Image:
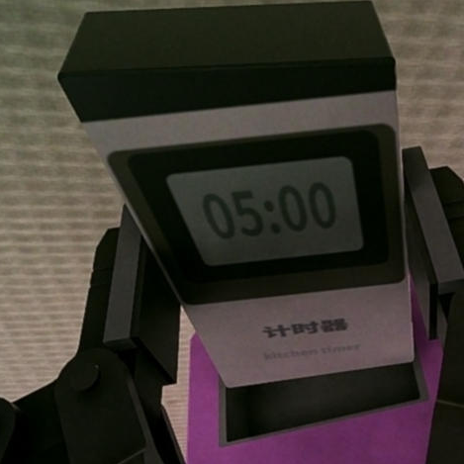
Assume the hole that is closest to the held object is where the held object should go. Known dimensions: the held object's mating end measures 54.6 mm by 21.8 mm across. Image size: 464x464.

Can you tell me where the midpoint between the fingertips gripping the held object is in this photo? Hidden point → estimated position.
(279, 208)
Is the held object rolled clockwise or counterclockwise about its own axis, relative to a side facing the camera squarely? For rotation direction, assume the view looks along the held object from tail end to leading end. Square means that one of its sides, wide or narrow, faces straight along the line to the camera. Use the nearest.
clockwise
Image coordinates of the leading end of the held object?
(316, 342)
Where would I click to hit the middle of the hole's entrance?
(315, 378)
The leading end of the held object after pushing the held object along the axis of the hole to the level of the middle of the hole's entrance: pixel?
(323, 353)
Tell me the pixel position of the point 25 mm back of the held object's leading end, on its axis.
(305, 292)
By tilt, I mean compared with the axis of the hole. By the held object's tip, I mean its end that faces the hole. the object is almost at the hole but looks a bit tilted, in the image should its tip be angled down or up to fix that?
its tip should be angled up.
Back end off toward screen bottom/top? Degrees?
Toward screen top, 6°
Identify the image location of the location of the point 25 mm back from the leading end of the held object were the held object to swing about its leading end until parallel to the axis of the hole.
(287, 302)
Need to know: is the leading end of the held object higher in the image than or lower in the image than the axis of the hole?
higher
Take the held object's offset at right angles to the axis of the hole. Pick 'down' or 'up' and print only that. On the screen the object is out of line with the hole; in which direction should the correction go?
down
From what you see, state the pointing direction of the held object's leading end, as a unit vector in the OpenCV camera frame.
[0.13, 0.70, 0.70]
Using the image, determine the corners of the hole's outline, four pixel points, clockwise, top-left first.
(225, 361), (401, 317), (420, 398), (226, 442)
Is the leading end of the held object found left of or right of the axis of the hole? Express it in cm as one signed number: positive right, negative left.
0.28
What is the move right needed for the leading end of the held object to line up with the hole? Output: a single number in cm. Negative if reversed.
-0.28
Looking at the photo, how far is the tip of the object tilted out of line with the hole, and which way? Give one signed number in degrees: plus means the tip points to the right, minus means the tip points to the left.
-11°
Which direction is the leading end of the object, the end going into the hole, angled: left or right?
left
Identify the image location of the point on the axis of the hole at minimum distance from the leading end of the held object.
(307, 368)
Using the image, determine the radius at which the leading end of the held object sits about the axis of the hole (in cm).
0.82
